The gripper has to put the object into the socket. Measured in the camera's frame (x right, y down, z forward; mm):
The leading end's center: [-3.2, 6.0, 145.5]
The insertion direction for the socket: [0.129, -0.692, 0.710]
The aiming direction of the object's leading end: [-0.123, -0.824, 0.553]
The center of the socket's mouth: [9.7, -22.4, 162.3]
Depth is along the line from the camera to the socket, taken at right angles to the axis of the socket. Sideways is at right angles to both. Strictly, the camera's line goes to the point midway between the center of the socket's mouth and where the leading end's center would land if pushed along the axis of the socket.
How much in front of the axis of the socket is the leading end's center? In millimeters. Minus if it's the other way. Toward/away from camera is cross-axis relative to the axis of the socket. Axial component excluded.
-9.6

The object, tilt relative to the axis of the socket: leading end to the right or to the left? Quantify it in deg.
15.7° left

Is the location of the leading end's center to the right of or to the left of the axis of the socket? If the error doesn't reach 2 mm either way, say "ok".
left

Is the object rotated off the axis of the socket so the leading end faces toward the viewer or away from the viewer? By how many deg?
10.4° toward
